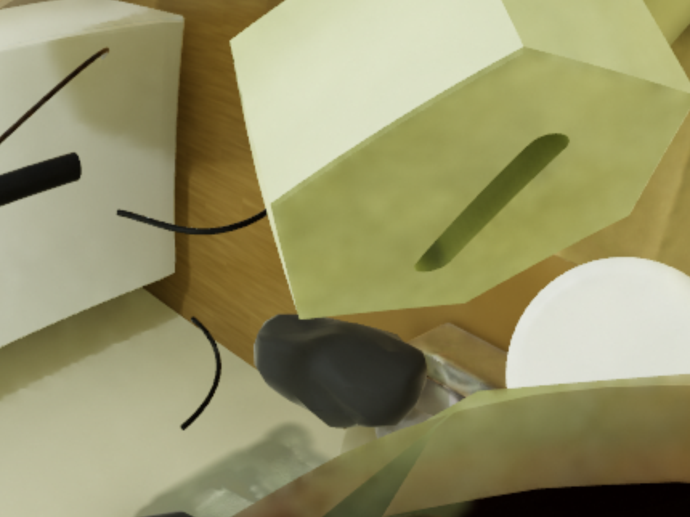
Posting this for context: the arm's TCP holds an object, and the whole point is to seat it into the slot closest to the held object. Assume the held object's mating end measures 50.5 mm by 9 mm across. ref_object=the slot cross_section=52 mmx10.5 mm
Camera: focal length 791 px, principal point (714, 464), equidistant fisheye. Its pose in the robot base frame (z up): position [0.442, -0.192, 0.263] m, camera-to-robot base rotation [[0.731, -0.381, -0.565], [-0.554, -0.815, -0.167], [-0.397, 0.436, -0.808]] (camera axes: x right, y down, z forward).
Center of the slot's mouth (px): (484, 207)
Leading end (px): (557, 277)
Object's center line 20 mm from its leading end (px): (609, 356)
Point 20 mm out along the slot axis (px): (518, 285)
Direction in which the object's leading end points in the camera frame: [-0.54, -0.82, -0.18]
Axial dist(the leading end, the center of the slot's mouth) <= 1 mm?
No
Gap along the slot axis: 21.5 mm
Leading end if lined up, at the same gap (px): (521, 291)
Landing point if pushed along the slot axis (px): (520, 195)
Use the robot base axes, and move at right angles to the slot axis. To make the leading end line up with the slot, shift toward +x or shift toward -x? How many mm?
-x, 5.2 mm
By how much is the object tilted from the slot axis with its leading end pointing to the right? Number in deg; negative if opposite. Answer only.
-9.1
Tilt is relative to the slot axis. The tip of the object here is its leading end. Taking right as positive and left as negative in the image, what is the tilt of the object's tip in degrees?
-9.1°
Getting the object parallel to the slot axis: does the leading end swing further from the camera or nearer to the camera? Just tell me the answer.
Further
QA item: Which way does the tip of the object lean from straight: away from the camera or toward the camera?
The tip leans 12.6° toward the camera.
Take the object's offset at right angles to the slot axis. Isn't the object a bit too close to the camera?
No
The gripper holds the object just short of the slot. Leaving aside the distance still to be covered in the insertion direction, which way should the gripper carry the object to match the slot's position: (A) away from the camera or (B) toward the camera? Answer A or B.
B
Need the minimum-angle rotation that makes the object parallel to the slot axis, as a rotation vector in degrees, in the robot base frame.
[-15, 0, 1]
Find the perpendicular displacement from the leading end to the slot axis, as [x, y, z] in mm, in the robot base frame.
[-5.2, 1.7, 6.2]
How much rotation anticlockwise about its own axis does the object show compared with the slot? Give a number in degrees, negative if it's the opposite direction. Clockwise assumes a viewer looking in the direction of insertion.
-28.6
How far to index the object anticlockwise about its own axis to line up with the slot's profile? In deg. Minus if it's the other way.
+28.6
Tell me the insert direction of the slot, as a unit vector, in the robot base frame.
[0.00, 0.96, -0.26]
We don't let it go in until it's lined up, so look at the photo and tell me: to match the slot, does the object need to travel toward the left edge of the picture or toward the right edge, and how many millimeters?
Toward the left edge, 8.1 mm
